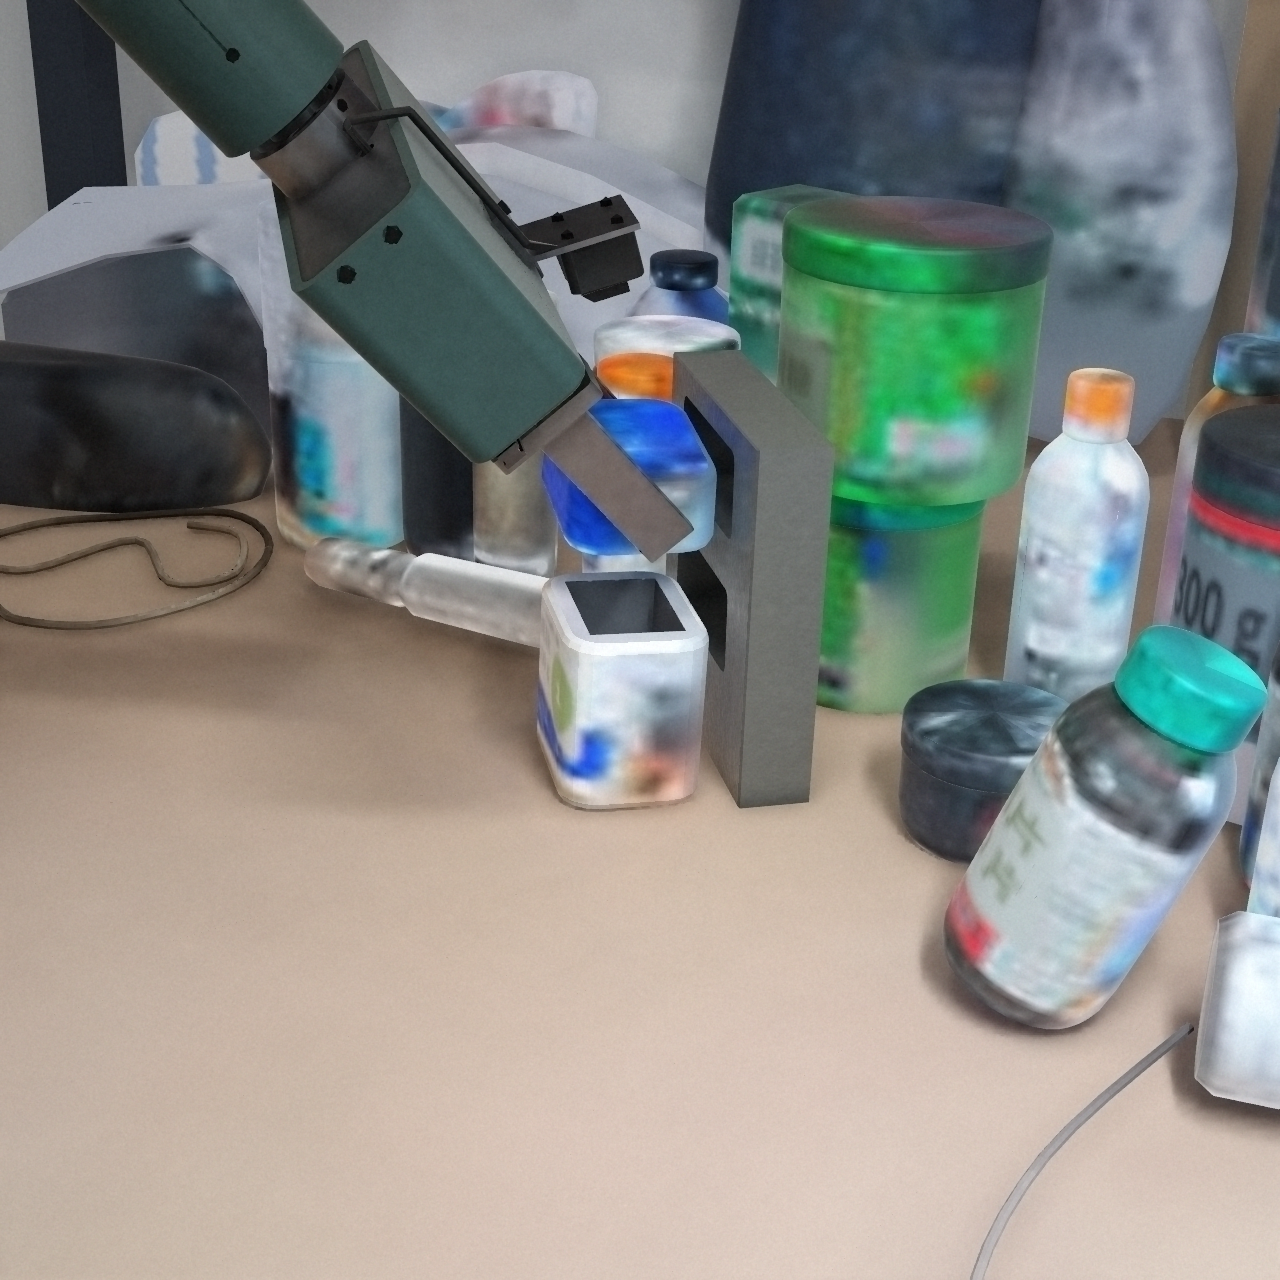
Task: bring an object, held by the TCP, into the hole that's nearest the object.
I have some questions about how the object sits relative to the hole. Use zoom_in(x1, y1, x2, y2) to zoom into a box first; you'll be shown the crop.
zoom_in(470, 290, 770, 590)
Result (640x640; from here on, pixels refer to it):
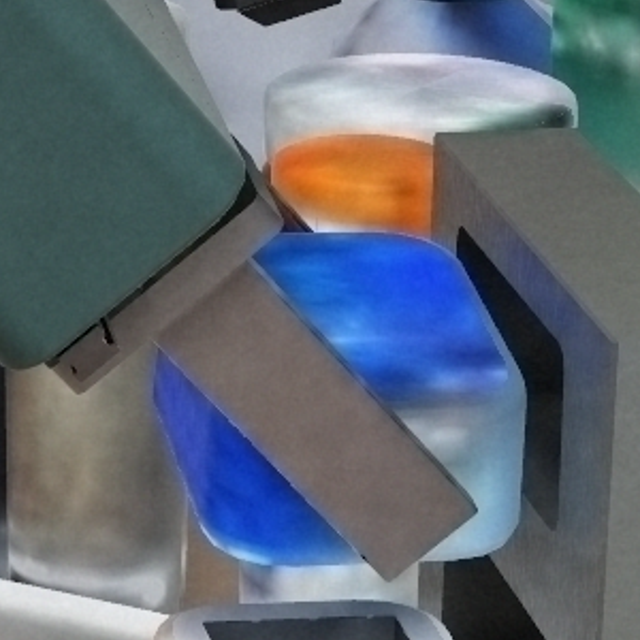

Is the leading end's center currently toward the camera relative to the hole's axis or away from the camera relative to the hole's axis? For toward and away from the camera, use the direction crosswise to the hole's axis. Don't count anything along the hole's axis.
Toward

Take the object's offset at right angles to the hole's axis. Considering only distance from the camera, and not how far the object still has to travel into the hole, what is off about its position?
It is too close to the camera

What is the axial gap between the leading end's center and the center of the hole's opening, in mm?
3 mm

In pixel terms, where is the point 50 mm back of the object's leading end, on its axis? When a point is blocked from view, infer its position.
[180, 407]

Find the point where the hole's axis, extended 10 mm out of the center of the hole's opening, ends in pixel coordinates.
[444, 376]

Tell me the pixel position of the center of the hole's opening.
[504, 373]

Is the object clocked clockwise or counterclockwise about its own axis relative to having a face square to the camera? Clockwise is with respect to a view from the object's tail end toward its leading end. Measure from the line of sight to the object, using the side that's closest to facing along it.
Clockwise

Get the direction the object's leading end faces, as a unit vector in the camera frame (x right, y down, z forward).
[0.97, -0.08, 0.21]

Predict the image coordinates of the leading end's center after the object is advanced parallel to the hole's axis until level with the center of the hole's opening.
[510, 385]

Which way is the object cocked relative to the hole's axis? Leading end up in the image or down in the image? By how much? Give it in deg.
Up, 1°

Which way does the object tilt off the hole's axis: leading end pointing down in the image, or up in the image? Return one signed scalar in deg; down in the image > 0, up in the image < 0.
-1

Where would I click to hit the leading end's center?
[489, 386]

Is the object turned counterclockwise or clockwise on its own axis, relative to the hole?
Clockwise

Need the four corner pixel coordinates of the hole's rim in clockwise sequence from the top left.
[456, 219], [566, 351], [557, 540], [450, 393]
